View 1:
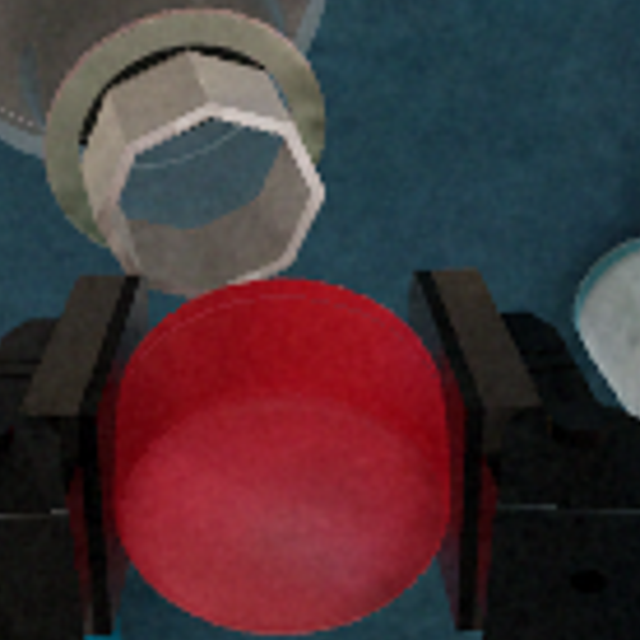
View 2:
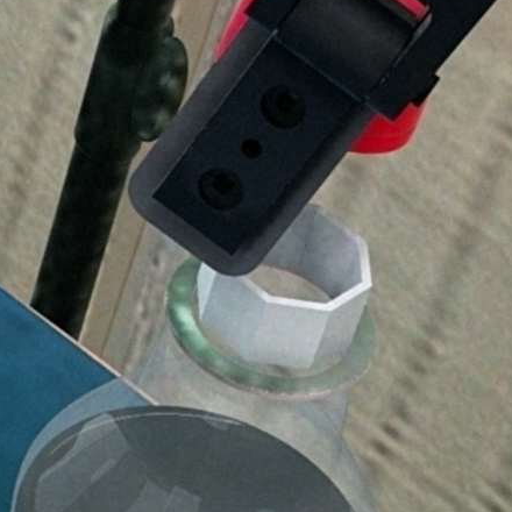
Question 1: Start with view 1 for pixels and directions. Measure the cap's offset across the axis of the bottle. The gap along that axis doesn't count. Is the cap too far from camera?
Yes
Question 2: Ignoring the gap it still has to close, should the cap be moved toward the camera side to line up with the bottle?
Yes
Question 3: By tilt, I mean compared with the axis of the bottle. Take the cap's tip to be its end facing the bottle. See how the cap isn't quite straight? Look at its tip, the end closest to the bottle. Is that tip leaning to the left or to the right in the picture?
Right
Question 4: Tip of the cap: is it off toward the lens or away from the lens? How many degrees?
Away from the lens, 7.2°
